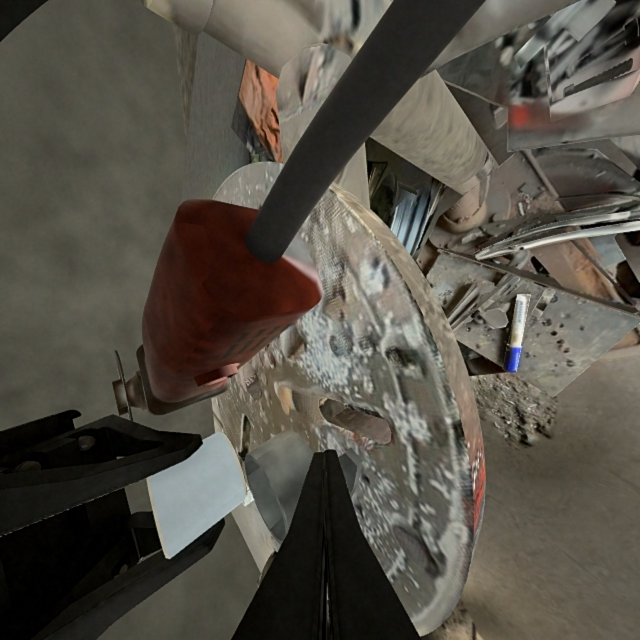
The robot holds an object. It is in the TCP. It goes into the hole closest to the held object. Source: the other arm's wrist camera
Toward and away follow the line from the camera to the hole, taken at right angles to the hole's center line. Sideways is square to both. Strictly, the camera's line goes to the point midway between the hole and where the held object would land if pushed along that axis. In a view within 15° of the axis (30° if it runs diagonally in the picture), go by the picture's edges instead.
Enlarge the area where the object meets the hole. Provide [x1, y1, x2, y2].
[100, 320, 350, 570]
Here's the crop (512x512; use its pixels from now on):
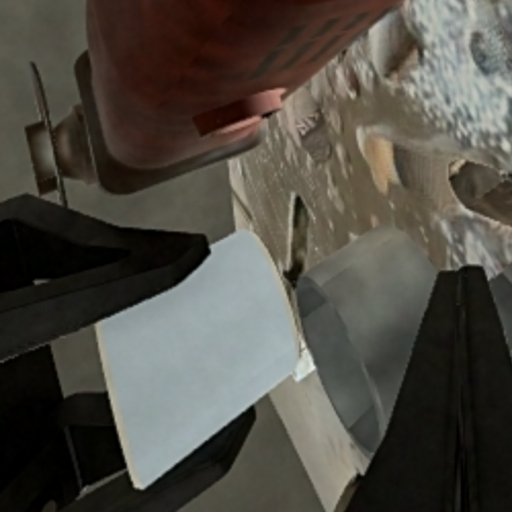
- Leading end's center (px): (271, 293)
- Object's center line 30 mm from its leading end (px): (126, 385)
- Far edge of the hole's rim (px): (318, 369)
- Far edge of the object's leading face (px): (261, 305)
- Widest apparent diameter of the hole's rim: 182 px
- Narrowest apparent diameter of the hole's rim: 42 px
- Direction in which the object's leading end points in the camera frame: [0.73, -0.19, 0.66]
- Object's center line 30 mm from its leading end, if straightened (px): (127, 385)
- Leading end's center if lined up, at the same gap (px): (316, 379)
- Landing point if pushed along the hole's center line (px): (289, 282)

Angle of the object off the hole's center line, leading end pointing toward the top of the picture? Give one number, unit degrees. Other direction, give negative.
0

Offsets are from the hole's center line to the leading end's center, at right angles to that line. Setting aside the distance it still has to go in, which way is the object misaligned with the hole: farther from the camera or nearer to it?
Farther

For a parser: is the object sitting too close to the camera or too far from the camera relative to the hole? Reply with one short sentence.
It is too far from the camera.

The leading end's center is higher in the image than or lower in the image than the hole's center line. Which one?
Higher

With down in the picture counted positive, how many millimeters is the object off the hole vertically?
-21 mm

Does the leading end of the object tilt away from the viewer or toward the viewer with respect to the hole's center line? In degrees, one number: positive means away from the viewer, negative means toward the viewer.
0
